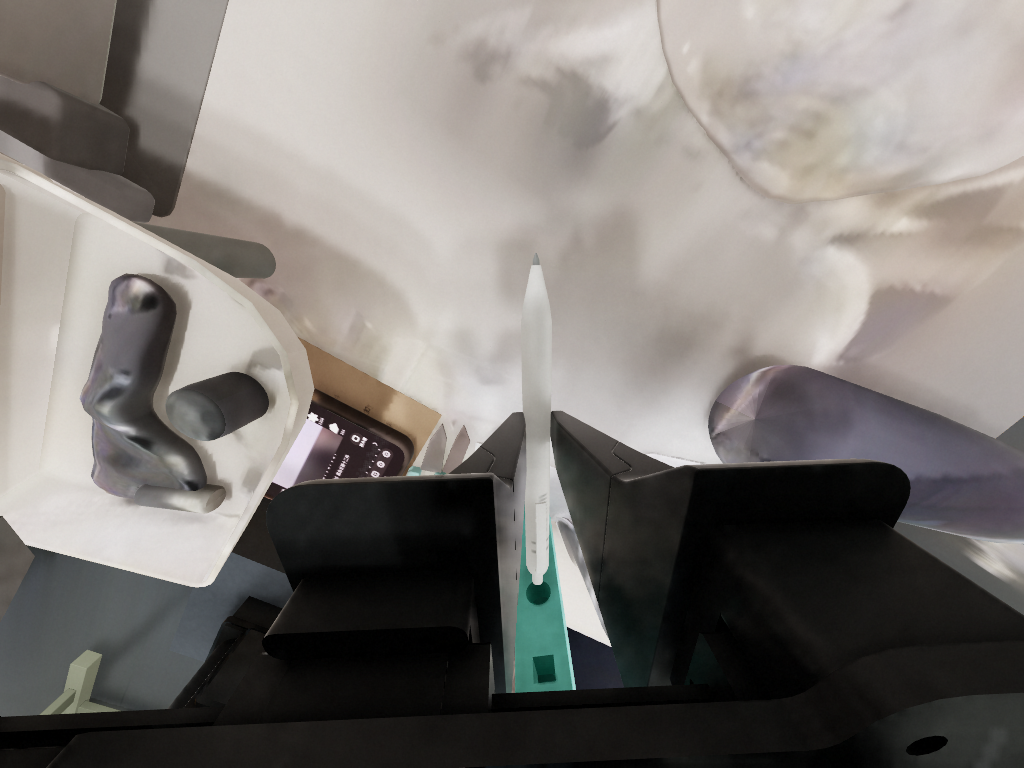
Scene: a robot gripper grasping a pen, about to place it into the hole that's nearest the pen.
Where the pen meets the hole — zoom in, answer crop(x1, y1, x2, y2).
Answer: crop(480, 510, 600, 630)
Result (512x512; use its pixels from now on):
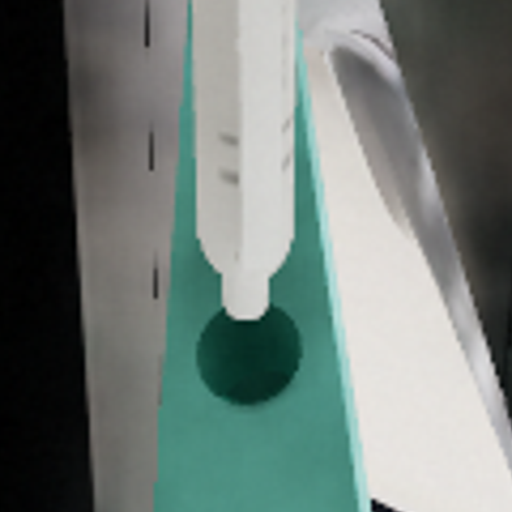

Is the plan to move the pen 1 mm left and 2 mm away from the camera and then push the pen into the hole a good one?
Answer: Not yet. That move goes the wrong way. Tilt the pen's rear end 10 degrees left and 3 degrees away from the camera, pivoting on its leading end. Move the pen 1 mm left and 2 mm toward the camera. Then guide it straight in.
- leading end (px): x=245, y=303
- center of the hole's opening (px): x=248, y=350
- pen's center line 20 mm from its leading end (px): x=244, y=164
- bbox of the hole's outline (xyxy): [196, 300, 302, 405]
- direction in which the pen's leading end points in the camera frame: [0.03, 0.94, 0.34]
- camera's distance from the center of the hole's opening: 17.1 cm
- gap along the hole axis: 5 mm
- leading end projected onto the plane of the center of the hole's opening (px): x=252, y=334
